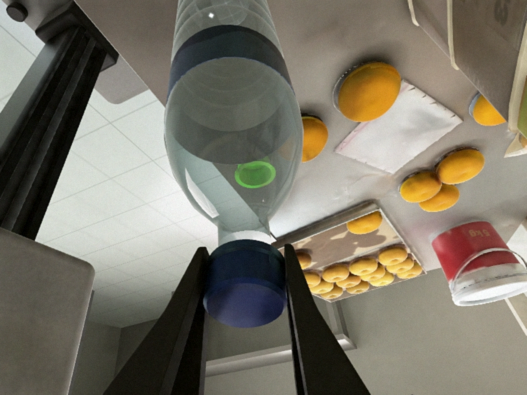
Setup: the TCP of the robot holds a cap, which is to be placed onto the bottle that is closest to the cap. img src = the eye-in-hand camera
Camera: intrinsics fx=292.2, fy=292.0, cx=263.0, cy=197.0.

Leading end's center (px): (246, 267)
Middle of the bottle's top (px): (245, 244)
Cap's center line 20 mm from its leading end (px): (245, 307)
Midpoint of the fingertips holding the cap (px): (246, 251)
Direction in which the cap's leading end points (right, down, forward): [-0.02, -0.60, 0.80]
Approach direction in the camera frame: [-0.12, -0.80, 0.59]

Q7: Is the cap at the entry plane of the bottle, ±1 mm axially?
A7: No
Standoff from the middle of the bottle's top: 13 mm
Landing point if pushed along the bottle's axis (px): (244, 240)

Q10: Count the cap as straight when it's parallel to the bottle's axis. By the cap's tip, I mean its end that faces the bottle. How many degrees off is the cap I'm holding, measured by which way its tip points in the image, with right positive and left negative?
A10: 5°

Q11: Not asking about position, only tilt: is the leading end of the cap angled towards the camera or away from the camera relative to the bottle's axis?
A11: Away

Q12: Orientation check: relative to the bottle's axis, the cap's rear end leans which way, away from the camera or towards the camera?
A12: Towards

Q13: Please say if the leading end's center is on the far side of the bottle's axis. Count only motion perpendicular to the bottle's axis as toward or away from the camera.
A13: No

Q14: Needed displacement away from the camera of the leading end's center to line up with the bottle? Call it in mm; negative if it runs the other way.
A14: 4
